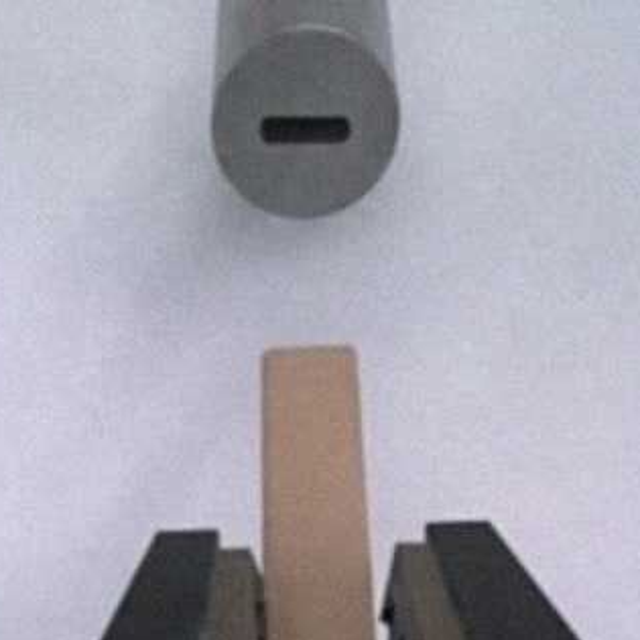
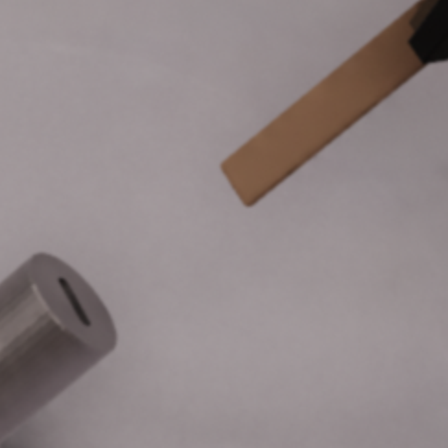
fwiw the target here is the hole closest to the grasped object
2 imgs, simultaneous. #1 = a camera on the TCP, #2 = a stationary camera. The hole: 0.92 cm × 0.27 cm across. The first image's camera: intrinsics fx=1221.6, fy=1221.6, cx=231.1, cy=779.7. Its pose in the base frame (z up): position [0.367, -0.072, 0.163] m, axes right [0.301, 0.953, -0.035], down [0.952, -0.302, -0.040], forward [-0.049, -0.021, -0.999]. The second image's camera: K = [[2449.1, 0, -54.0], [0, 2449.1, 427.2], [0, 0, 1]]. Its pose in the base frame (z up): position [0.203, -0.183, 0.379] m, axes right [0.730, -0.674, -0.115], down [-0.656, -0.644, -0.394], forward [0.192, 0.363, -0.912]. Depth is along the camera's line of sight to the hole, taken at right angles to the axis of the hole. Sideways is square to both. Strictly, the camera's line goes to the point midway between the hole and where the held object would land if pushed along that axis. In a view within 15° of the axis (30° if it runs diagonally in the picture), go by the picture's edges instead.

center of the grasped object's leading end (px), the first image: (308, 351)
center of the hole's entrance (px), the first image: (305, 130)
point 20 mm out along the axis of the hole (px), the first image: (308, 240)
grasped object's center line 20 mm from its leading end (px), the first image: (314, 513)
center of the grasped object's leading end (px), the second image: (232, 187)
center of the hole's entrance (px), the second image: (74, 301)
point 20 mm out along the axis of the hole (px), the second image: (169, 221)
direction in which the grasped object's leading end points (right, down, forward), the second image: [-0.71, 0.58, 0.40]
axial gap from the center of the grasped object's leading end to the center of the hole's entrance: 30 mm
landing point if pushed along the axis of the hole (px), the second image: (91, 305)
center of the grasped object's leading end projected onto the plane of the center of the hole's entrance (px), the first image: (304, 178)

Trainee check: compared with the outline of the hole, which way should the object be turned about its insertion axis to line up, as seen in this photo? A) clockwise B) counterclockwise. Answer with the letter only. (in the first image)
A

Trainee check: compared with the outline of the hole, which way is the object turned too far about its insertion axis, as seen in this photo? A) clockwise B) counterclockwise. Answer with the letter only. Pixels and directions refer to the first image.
B

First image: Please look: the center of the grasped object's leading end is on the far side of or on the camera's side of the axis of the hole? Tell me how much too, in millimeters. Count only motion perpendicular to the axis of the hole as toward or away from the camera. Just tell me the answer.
5 mm to the far side

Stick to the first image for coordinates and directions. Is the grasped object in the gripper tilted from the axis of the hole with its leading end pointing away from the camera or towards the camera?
towards

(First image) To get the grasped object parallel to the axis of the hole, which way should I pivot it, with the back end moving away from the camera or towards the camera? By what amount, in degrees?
3 deg towards

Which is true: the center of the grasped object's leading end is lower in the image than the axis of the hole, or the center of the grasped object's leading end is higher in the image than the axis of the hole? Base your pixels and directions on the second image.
lower

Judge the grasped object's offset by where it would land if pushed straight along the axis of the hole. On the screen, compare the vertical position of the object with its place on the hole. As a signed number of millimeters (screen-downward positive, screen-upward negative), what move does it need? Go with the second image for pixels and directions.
-2 mm
